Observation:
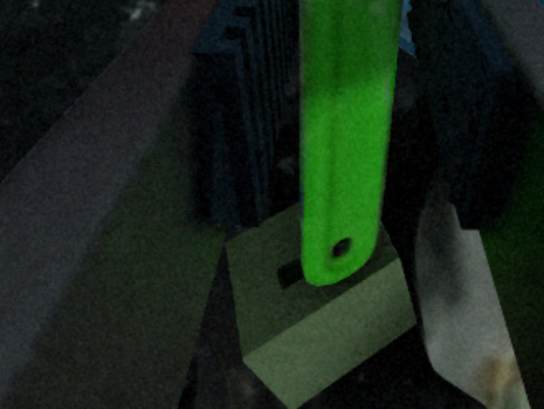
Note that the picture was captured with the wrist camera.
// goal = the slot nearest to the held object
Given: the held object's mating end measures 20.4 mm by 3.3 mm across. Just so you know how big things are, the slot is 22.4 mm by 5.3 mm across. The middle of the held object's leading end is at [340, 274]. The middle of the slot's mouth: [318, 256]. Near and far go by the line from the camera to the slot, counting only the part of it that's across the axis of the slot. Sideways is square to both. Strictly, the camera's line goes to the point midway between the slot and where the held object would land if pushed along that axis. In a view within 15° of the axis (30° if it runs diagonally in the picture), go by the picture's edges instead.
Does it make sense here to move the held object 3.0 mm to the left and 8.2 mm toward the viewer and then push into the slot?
Not yet. That move goes the wrong way. Swing the held object's back end 17° to the left and 3° toward the viewer, pivoting on its leading end. Roll it 3° clockwise, as seen from its back end. Shift the held object 3.0 mm to the left and 8.2 mm away from the viewer. Then guide it straight in.
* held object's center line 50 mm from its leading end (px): [349, 107]
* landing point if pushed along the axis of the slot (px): [342, 279]
